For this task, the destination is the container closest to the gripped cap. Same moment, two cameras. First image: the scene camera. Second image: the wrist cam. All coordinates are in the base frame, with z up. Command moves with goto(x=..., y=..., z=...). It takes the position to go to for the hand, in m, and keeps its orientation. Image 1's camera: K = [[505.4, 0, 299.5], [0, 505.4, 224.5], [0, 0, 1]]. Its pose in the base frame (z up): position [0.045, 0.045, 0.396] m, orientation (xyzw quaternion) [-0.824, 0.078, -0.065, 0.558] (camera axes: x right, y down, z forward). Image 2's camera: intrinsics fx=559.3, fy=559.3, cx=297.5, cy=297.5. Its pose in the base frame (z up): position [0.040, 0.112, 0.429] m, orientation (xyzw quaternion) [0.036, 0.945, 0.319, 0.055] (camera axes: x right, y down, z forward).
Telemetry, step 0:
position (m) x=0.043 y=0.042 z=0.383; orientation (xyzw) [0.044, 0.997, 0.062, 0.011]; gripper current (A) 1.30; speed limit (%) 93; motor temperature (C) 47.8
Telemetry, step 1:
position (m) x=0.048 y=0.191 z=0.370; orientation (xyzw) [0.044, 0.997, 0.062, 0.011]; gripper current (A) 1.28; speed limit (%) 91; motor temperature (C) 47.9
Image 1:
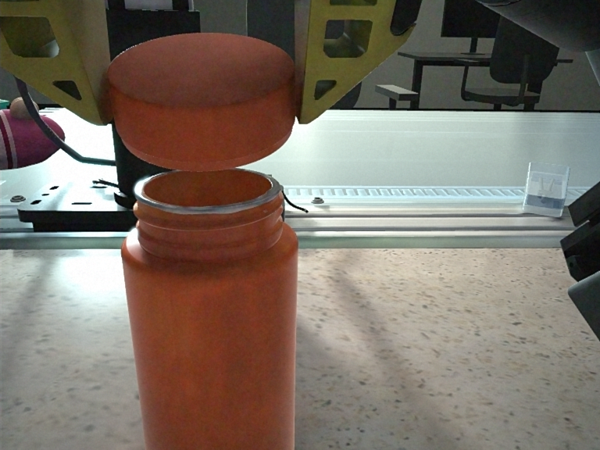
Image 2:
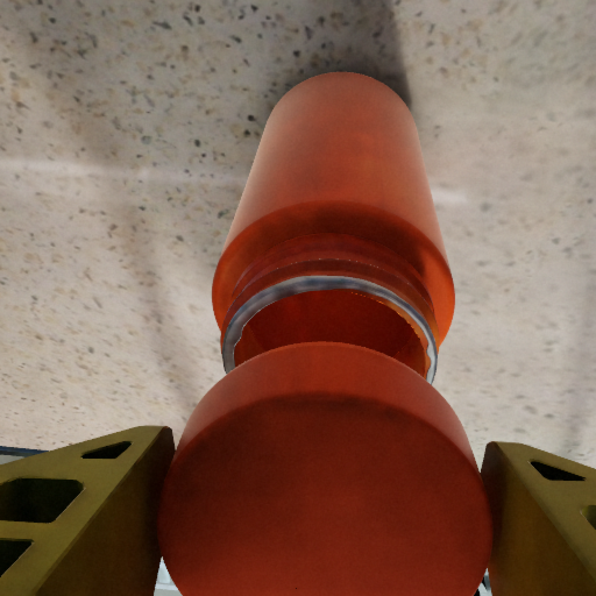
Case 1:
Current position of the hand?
x=0.048 y=0.191 z=0.370

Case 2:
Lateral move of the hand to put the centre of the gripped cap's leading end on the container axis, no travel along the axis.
goto(x=0.047, y=0.181, z=0.370)

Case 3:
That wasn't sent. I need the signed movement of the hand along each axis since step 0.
x=0.005 y=0.149 z=-0.013
